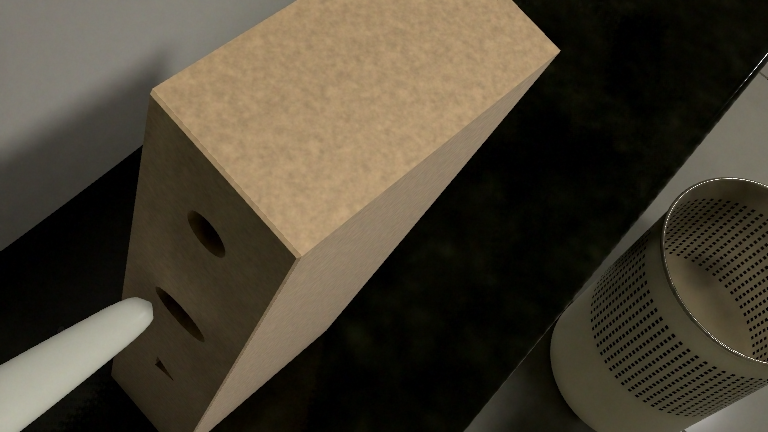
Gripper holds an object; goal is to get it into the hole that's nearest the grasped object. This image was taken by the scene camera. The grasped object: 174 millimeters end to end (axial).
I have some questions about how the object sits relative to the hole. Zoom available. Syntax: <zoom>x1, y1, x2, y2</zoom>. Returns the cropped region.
<zoom>0, 120, 310, 430</zoom>
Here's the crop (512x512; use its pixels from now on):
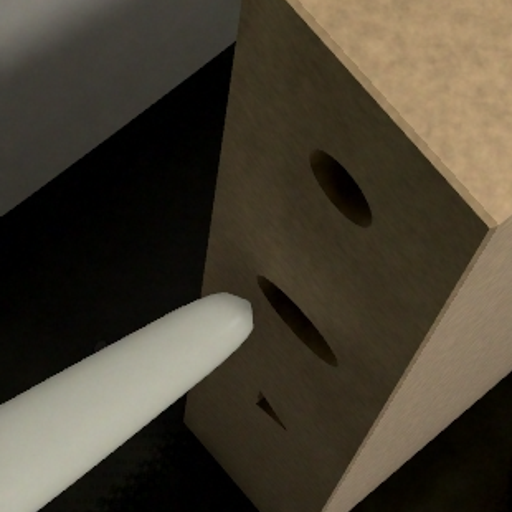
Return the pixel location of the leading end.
(248, 303)
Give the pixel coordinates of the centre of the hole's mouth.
(296, 321)
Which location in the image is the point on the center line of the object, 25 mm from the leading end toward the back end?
(58, 429)
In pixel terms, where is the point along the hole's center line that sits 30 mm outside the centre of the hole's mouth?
(71, 494)
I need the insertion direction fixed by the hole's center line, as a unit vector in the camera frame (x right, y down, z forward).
[0.68, -0.56, 0.47]
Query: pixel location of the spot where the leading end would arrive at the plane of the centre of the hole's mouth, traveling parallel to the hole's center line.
(267, 289)
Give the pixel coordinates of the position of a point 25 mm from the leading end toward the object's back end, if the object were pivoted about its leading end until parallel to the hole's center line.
(58, 445)
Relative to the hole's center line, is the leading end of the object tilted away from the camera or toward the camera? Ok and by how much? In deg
away, 10.8 deg
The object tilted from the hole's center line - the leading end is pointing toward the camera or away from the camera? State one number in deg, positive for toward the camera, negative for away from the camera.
-10.8
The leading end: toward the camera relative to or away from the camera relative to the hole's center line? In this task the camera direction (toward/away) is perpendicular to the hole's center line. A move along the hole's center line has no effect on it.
away
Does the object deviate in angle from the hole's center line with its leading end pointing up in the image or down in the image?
down
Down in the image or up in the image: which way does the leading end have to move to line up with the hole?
down
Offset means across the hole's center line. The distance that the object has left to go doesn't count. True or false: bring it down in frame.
True
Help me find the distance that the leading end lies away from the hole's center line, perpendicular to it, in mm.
5 mm
